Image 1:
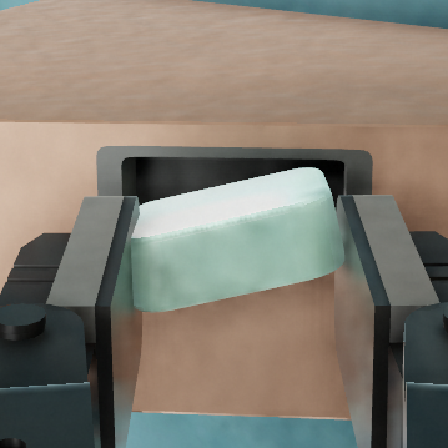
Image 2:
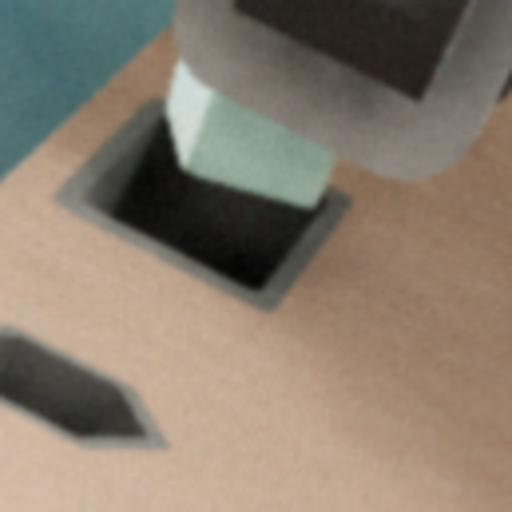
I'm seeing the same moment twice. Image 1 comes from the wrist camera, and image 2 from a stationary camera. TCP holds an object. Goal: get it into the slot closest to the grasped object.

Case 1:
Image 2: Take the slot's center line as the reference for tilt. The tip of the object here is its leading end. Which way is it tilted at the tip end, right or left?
right

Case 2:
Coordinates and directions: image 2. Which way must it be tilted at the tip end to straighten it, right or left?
left

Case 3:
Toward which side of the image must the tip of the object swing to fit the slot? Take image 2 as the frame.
Left

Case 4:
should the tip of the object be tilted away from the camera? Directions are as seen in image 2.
yes

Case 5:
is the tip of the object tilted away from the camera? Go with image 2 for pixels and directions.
no

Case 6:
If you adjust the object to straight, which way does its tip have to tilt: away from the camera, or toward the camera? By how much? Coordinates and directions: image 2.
Away from the camera, 4 degrees
